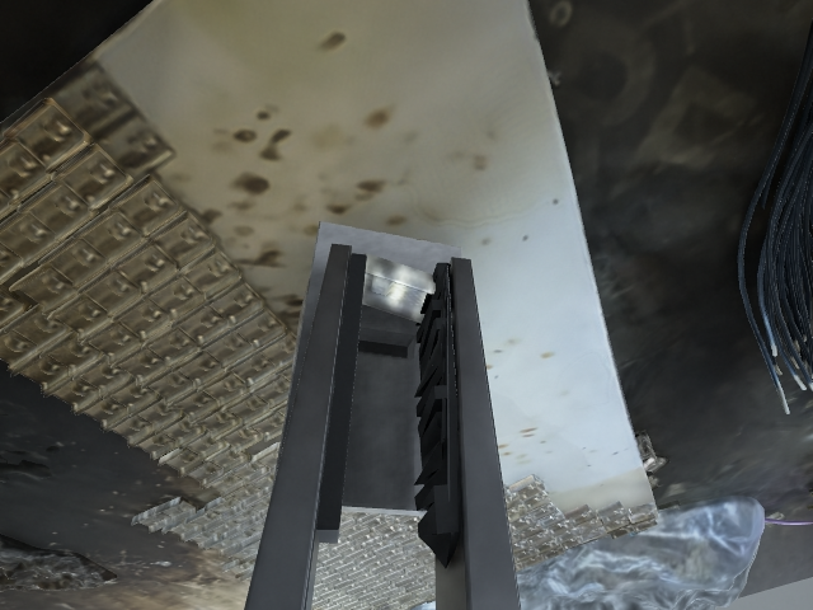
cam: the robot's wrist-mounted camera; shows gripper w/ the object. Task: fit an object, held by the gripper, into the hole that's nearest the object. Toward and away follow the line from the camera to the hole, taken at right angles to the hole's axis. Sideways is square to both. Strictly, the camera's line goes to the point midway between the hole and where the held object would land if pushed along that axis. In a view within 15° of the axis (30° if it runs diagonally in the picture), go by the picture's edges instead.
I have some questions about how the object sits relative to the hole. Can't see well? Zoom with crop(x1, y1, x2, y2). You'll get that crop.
crop(280, 230, 440, 390)
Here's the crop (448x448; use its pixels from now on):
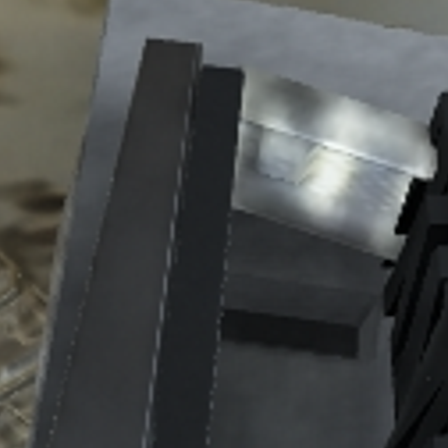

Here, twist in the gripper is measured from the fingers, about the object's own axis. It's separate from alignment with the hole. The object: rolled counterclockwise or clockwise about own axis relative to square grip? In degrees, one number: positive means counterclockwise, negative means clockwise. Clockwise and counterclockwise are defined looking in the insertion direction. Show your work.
Across its leading end, its midline runs from (219, 183) to (409, 245)
Square in the fingers, that would run from (214, 204) to (412, 224)
So it's rolled about 15° clockwise
Final answer: -15

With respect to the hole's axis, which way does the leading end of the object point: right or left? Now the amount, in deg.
Right, 7°

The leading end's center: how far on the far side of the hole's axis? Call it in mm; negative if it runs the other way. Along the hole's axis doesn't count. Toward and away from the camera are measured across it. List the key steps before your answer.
Leading end at (314, 214), hole at (279, 313)
Gap along the axis ≈ 10.9 mm
Pushed straight in, it lands at (287, 270)
Its miss has a component of 43.1 px away from the camera
Scale that way ≈ 10.53 px/mm
Offset = 43.1 / 10.53 = 4.1 mm
Final answer: 4.1

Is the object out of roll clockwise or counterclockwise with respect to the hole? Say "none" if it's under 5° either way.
Clockwise

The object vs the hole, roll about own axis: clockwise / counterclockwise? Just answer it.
Clockwise

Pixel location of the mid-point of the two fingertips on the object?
(326, 154)

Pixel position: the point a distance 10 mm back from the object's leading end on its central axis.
(330, 139)

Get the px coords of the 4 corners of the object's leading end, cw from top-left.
(229, 161), (416, 222), (401, 269), (209, 205)

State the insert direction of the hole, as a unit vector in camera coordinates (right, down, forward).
[-0.24, 0.45, 0.86]

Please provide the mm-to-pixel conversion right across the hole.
11.8

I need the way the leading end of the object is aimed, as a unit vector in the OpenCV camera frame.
[-0.14, 0.54, 0.83]
